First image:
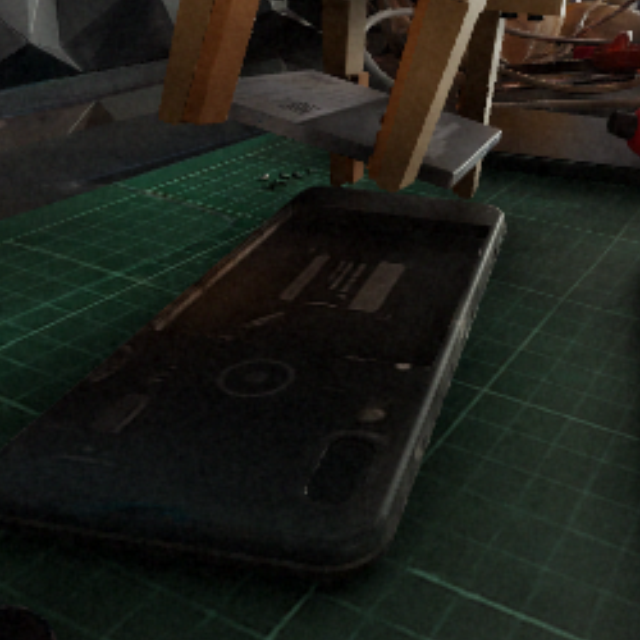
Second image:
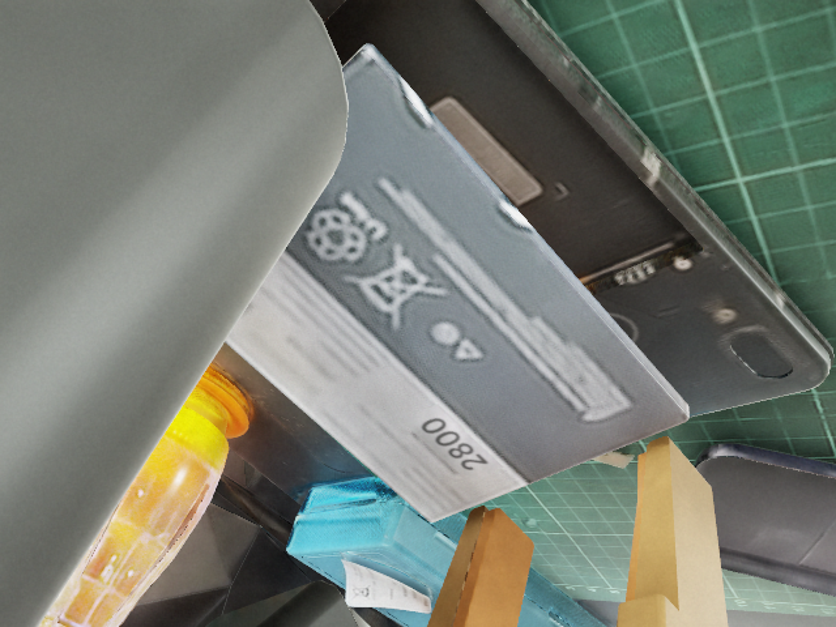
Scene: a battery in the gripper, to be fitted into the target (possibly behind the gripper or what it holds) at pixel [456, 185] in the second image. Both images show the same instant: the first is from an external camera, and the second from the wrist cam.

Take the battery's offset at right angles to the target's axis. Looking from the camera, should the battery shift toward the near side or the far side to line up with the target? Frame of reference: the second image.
Far side

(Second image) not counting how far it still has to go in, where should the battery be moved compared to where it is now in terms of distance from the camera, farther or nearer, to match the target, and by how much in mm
farther, 3.0 mm

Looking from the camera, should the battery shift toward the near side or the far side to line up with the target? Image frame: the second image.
Far side

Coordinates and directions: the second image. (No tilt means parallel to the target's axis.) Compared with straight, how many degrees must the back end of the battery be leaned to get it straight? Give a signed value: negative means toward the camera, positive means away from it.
+14.1°

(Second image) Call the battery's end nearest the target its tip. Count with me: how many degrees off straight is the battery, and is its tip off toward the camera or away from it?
14.1 degrees, away from the camera.

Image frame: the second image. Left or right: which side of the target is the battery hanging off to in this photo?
right
